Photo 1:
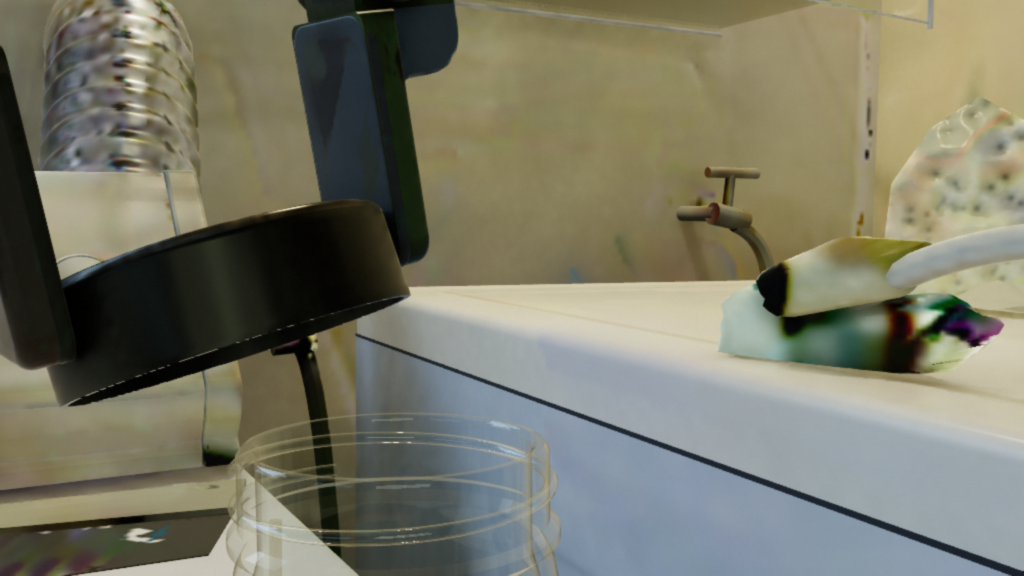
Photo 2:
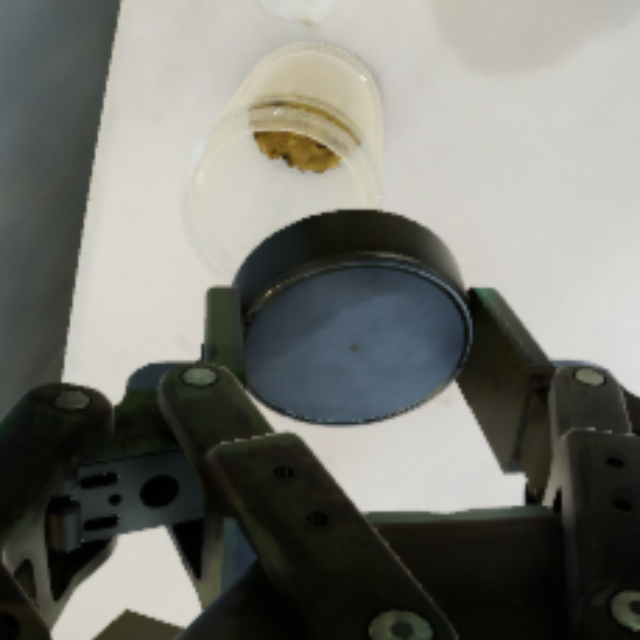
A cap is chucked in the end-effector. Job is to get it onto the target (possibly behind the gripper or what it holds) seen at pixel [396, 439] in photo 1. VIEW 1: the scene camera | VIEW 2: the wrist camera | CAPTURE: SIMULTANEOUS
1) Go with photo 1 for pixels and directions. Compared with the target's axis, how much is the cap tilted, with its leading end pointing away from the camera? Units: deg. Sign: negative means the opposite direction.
-9
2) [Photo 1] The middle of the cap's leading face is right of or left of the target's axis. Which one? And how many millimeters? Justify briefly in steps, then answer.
Leading end at (244, 351), target at (396, 439)
Gap along the axis ≈ 12.7 mm
Pushed straight on, it lands at (244, 438)
Its miss has a component of 151.8 px left
Scale that way ≈ 7.06 px/mm
Offset = 151.8 / 7.06 = 21.5 mm
Answer: 21.5 mm left
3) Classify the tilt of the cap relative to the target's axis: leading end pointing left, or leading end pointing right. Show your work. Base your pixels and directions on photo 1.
Leading end at (244, 351)
10 mm back along its center line: (222, 285)
If it were straight, that would be at (243, 281)
The difference has a component of 22.3 px left
At about 7.25 px/mm, that's 22.3 / 7.25 = 3.1 mm
Its back end leans asin(3.1 / 10) = 18° that way, so its leading end points right
Answer: Right
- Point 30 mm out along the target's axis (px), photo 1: (397, 232)
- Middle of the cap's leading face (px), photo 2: (346, 302)
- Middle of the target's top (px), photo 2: (276, 217)
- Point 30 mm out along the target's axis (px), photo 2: (254, 271)
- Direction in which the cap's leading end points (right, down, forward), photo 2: [0.01, -0.65, 0.76]
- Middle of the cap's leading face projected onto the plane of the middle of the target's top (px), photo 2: (350, 278)
